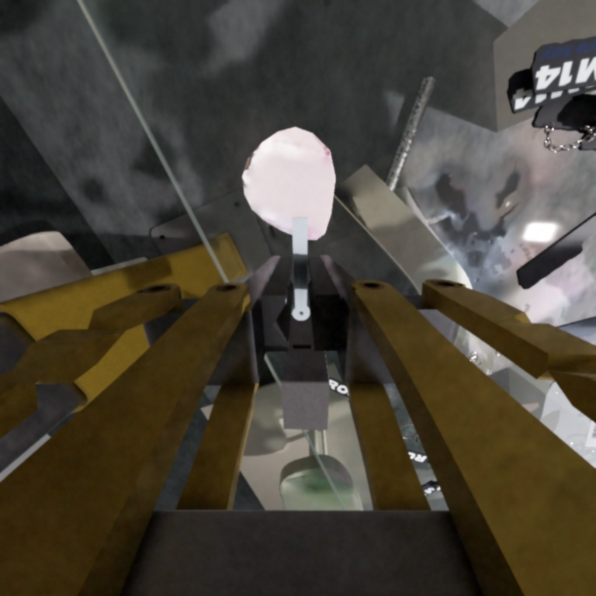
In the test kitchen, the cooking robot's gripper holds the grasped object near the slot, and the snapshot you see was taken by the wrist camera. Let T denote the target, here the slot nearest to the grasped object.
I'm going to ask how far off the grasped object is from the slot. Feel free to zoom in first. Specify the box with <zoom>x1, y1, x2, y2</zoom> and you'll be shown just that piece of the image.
<zoom>220, 240, 370, 390</zoom>
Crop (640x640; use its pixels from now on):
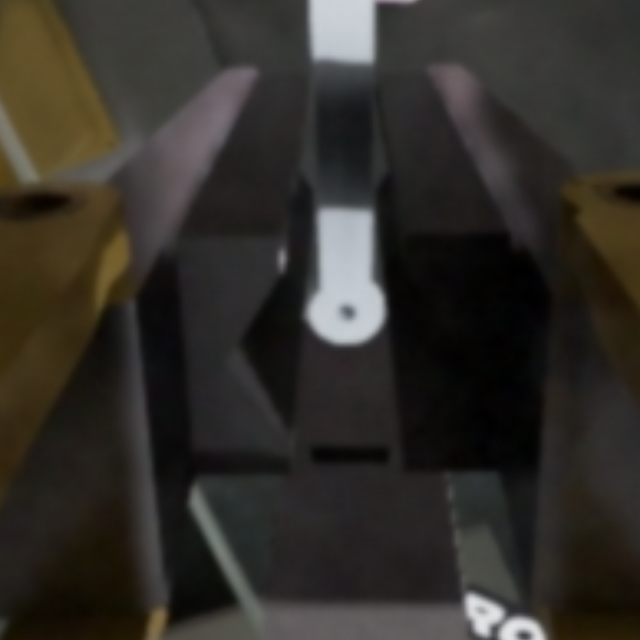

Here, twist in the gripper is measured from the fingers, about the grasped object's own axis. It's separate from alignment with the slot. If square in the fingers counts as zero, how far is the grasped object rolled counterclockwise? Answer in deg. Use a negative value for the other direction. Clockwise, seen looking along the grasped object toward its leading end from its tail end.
0

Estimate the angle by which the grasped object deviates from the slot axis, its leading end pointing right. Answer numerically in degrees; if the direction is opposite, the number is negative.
0

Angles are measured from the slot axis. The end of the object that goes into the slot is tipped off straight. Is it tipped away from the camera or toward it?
away

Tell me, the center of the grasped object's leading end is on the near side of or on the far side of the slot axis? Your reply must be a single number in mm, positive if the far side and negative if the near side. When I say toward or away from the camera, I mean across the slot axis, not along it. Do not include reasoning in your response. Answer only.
-6

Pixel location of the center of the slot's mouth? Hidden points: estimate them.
(349, 454)

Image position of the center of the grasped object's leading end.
(346, 338)

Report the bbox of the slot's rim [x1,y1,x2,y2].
[308, 446, 390, 463]

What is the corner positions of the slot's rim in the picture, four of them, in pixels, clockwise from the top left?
(310, 446), (389, 446), (390, 463), (308, 463)

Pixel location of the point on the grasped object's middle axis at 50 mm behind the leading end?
(342, 32)

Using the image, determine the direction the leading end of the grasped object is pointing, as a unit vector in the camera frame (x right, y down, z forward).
[0.02, 0.87, 0.49]

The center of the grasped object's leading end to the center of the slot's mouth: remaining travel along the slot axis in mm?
26 mm

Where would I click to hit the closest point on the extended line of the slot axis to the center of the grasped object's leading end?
(348, 321)
